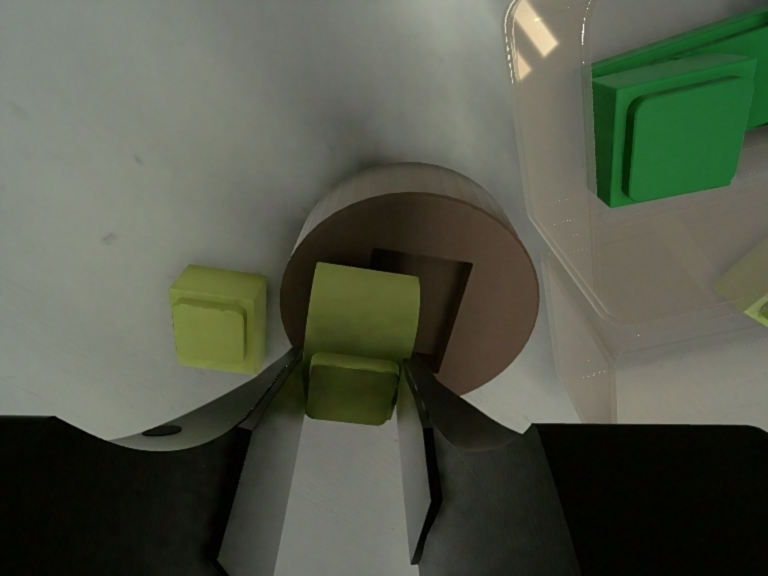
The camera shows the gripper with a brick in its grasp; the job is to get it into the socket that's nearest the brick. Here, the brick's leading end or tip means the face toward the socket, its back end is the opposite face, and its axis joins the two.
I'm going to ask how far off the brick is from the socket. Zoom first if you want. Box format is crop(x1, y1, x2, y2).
crop(200, 110, 550, 460)
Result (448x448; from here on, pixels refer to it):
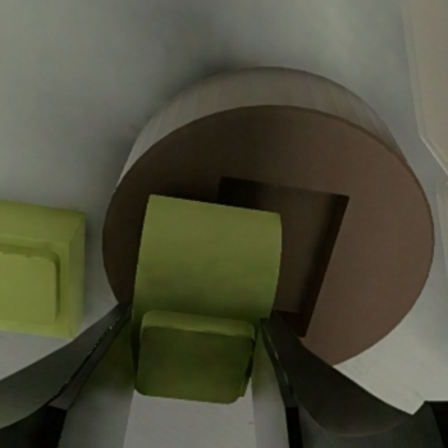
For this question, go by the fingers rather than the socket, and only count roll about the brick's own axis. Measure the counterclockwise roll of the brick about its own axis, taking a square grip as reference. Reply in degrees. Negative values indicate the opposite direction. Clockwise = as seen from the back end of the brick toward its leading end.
-9
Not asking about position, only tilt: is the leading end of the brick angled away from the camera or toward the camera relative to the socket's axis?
Toward
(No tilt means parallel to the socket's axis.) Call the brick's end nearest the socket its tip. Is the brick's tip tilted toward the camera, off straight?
Yes.
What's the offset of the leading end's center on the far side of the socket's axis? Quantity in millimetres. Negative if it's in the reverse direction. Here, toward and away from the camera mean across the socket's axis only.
1.9
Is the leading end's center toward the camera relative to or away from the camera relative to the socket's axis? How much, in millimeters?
Away, 1.9 mm
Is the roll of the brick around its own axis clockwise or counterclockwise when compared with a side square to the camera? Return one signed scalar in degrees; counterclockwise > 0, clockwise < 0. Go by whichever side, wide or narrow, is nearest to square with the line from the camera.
-5
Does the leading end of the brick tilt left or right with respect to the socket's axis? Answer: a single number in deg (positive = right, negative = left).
-1
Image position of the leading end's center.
(201, 276)
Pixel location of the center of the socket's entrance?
(266, 264)
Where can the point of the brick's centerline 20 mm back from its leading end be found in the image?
(197, 333)
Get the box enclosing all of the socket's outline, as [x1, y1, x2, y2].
[195, 175, 350, 338]
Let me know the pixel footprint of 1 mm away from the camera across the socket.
3.0
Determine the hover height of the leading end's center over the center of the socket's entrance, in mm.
3.7 mm
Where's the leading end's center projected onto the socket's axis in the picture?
(267, 272)
